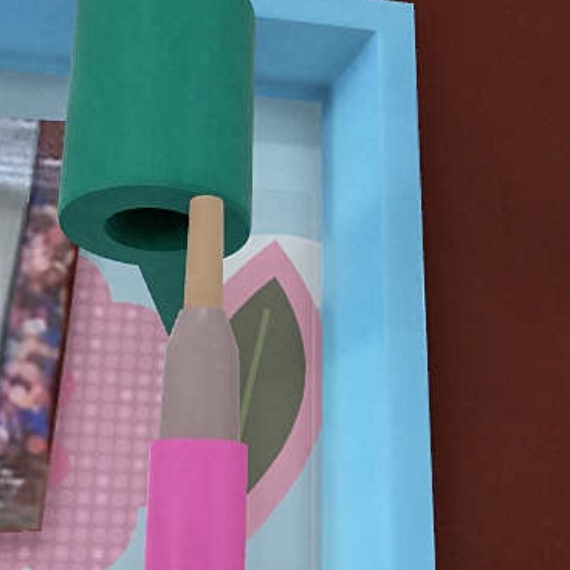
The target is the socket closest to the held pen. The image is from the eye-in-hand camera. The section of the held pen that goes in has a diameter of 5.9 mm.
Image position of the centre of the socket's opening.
[155, 230]
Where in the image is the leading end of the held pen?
[206, 202]
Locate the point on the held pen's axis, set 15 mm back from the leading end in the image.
[200, 390]
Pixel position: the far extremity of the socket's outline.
[155, 251]
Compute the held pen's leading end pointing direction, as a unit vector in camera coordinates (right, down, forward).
[0.02, -0.98, 0.22]
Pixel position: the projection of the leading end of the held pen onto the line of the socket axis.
[154, 251]
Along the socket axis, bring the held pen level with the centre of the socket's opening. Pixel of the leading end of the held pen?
[207, 179]
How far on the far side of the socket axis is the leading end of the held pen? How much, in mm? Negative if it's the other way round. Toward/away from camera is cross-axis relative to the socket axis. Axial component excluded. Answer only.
-10.1
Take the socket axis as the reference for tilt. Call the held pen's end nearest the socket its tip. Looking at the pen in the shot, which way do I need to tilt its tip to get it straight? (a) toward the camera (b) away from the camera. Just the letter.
b
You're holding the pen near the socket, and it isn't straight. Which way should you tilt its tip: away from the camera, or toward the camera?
away
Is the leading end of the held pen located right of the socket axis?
Yes
